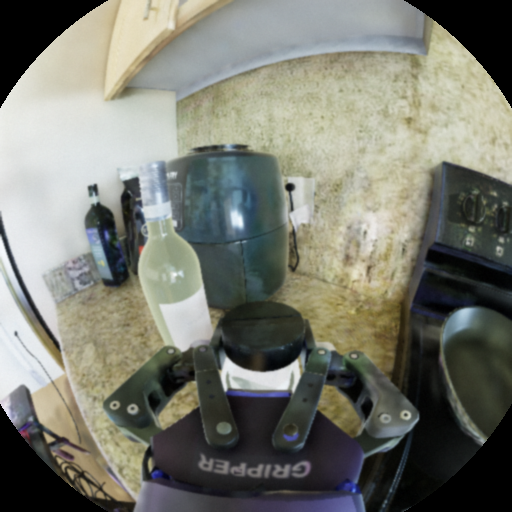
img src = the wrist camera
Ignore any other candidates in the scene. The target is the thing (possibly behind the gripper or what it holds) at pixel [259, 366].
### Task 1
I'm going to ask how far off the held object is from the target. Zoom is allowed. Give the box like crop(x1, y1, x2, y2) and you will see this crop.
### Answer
crop(180, 270, 340, 430)
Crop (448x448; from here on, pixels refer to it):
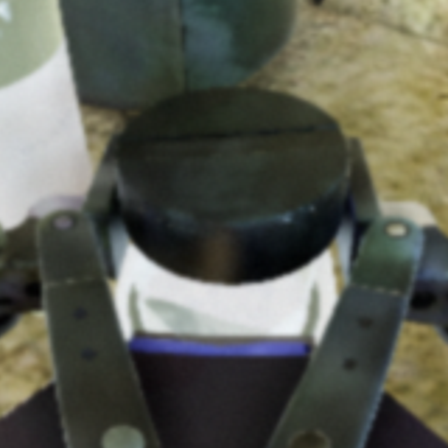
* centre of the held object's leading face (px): x=232, y=204
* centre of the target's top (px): x=223, y=269
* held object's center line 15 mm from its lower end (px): x=232, y=157
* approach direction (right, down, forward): [0.03, 0.90, 0.43]
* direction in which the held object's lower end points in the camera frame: [0.02, 0.96, 0.30]
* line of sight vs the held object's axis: 48°
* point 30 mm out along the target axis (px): x=221, y=199
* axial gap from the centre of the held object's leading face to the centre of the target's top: 20 mm
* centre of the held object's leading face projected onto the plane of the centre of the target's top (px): x=232, y=249

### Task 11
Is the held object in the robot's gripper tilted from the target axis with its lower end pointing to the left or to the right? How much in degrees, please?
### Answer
0°

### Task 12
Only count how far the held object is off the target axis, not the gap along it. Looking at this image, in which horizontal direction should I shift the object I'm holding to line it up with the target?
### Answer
To the left.

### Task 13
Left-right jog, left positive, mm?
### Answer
3 mm

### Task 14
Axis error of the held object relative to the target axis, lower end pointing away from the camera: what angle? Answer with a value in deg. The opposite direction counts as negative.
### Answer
-9

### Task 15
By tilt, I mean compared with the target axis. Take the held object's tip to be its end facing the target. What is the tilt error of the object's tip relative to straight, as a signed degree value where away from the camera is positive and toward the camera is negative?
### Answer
-9°

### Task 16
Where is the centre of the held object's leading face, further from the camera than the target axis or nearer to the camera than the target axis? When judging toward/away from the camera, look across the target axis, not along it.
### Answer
further
